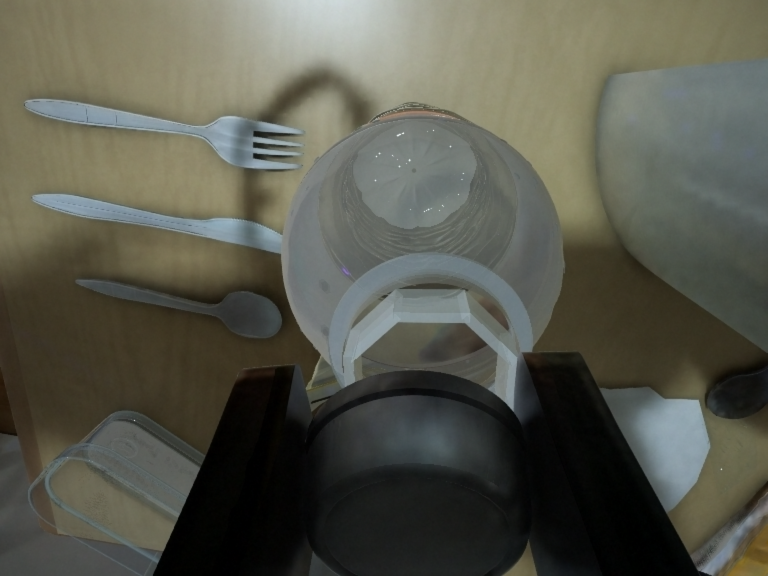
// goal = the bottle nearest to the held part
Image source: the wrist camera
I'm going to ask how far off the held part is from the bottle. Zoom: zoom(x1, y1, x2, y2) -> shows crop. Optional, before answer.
zoom(240, 196, 620, 576)
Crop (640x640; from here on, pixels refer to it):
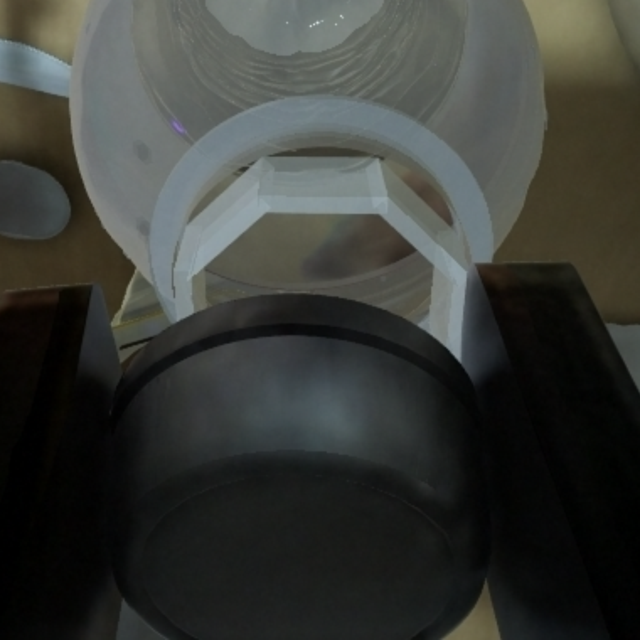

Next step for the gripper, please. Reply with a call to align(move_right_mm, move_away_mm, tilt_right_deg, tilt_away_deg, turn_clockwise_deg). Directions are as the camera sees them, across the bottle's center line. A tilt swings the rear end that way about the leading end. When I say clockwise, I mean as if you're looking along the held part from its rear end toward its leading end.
align(2.4, -8.4, 0, -5, 0)

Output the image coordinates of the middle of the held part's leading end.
[293, 438]

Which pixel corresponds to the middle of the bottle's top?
[320, 326]

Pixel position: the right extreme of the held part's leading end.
[484, 437]

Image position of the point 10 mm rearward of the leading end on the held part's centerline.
[295, 560]

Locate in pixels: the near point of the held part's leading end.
[286, 291]

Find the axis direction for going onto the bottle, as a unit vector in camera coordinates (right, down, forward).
[0.06, -0.41, 0.91]

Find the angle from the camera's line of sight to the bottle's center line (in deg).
37°

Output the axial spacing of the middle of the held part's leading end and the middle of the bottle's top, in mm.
3.4 mm

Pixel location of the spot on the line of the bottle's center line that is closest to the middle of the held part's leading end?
[322, 353]

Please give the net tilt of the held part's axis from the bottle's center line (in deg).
5°
